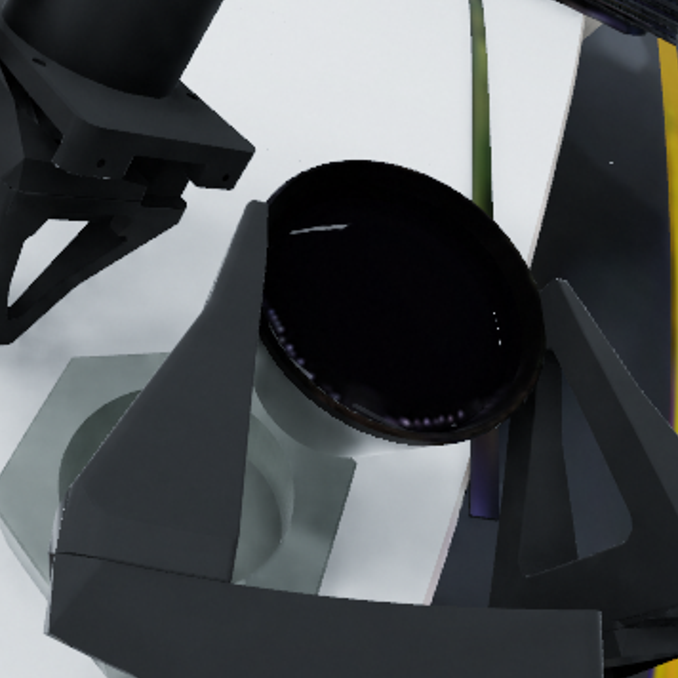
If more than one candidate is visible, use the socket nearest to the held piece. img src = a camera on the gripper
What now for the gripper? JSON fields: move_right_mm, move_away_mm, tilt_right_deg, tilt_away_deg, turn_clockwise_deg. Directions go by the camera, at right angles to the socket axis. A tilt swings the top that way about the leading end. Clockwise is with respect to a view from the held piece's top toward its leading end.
{"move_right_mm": -33.2, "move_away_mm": -20.4, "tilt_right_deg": -10, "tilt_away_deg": 7, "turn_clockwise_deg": 0}
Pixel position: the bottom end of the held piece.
(337, 373)
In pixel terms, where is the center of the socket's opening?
(176, 483)
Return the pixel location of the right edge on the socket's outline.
(292, 510)
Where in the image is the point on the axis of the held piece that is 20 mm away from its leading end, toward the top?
(369, 334)
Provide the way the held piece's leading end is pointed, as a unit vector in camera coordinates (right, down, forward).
[-0.36, 0.61, 0.71]
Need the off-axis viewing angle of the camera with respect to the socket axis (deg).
26
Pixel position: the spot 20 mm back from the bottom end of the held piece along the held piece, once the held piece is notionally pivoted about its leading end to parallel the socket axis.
(355, 321)
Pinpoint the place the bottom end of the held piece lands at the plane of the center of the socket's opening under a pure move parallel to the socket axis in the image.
(311, 447)
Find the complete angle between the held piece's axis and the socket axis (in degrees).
12
